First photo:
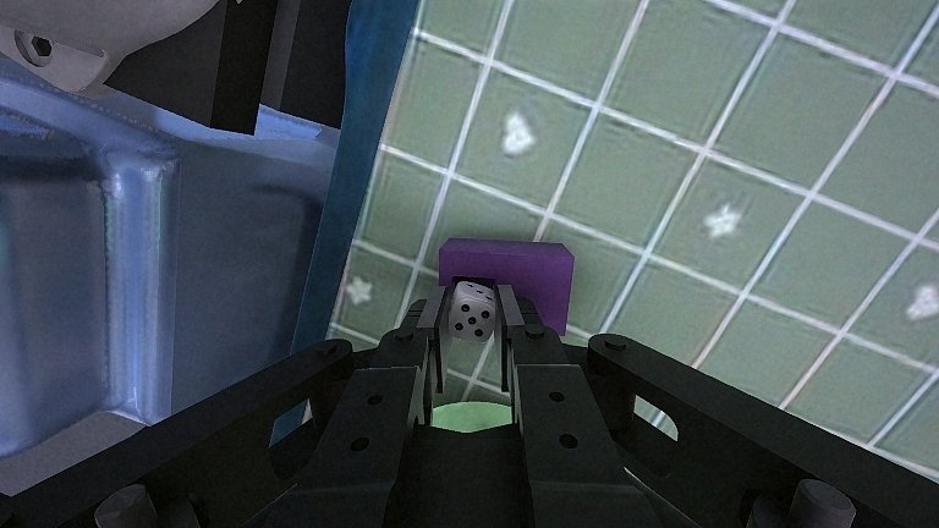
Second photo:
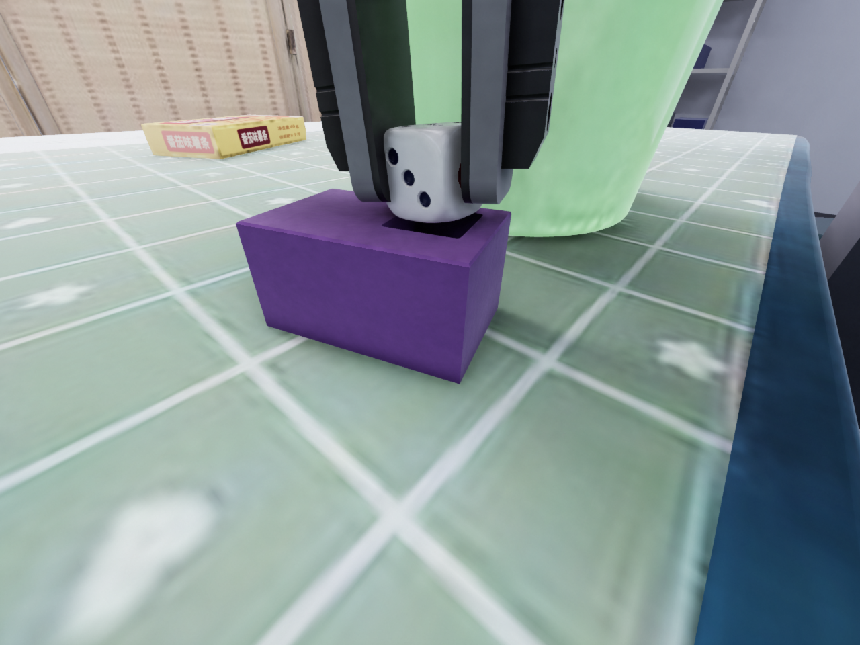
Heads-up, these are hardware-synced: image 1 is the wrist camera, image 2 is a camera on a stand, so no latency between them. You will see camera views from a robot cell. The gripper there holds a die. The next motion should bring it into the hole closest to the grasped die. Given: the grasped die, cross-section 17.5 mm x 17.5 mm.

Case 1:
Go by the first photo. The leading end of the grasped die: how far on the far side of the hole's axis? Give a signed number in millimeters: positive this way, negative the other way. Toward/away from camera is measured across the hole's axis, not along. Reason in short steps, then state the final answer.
The first photo: leading end at (472, 302), hole at (472, 298)
The second photo: leading end at (437, 212), hole at (434, 219)
Let g be the gap along the axis, d the offset away from the first photo's camera, and s the offset to the right in the first photo
s ≈ 0.3 mm
In the first photo it looks 1.9 mm out along the axis: 0.37 g + 0.93 d = 1.9
In the second photo it looks 1.6 mm out along the axis: 0.95 g + 0.25 d + 0.16 s = 1.6
Solving: g = 1.2 mm, d = 1.6 mm
Final answer: 1.6
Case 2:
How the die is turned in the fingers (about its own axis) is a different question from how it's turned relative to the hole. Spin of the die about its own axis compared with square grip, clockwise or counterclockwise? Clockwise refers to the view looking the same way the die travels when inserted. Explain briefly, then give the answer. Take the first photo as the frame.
Across its leading end, its midline runs from (452, 296) to (492, 308)
Square in the fingers, that would run from (451, 303) to (493, 302)
So it's rolled about 20° clockwise
Final answer: Clockwise
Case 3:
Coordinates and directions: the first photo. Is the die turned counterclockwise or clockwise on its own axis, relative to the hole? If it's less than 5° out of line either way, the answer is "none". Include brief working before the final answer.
Across its leading end, its midline runs from (452, 296) to (492, 308)
Matched to the hole, that would run from (451, 301) to (493, 303)
So it's rolled about 16° clockwise
Final answer: Clockwise
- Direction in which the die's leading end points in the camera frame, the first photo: [0.01, -0.26, 0.96]
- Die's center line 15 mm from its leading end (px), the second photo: (433, 138)
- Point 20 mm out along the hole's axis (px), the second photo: (436, 117)
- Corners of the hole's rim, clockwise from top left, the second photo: (379, 226), (415, 205), (484, 214), (459, 239)
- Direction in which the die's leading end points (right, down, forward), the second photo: [0.06, 0.85, 0.53]
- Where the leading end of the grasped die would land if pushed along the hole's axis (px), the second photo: (437, 218)
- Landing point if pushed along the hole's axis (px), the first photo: (472, 301)
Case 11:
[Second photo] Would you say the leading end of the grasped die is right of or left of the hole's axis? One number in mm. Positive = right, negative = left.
0.6
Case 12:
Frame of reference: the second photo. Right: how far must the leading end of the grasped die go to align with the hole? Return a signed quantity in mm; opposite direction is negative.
-0.6
